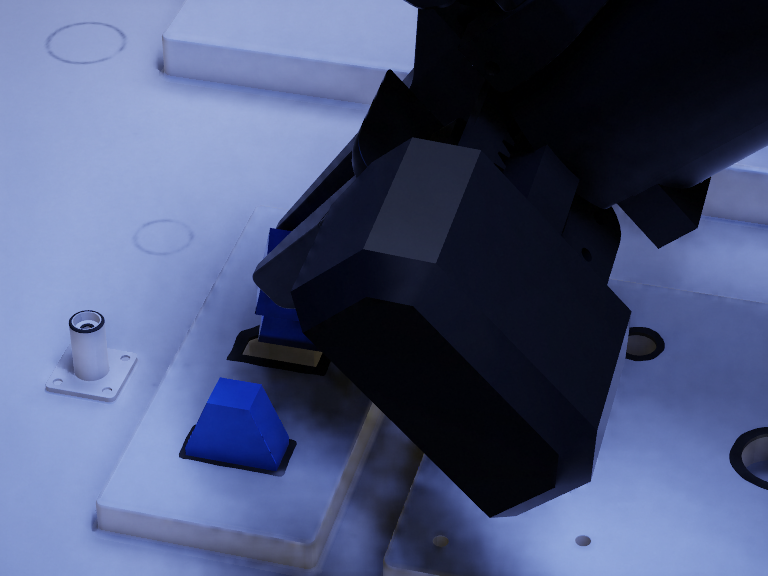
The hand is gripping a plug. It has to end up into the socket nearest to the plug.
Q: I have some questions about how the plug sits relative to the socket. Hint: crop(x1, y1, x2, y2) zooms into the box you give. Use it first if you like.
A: crop(190, 250, 380, 440)
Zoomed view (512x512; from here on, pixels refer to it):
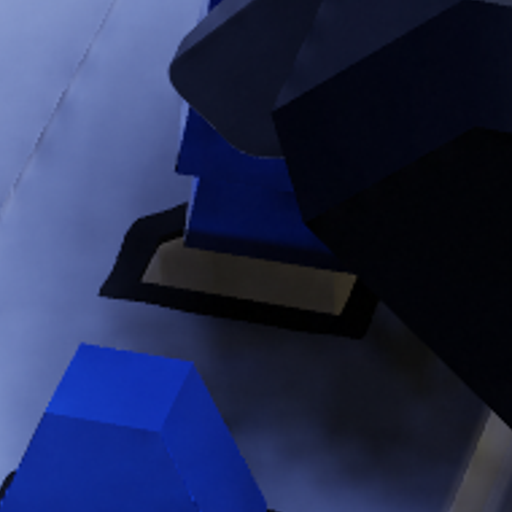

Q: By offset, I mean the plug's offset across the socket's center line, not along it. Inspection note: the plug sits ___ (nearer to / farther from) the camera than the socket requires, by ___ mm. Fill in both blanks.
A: Nearer to, 1.7 mm

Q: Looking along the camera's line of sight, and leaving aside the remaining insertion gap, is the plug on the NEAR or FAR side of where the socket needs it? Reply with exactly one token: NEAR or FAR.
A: NEAR

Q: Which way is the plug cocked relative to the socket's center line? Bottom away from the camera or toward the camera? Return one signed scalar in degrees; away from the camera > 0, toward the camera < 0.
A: 6

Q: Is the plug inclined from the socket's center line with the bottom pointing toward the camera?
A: no
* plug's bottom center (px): (282, 230)
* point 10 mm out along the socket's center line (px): (252, 175)
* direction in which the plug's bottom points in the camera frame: [-0.19, 0.72, 0.67]
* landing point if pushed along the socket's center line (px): (283, 277)
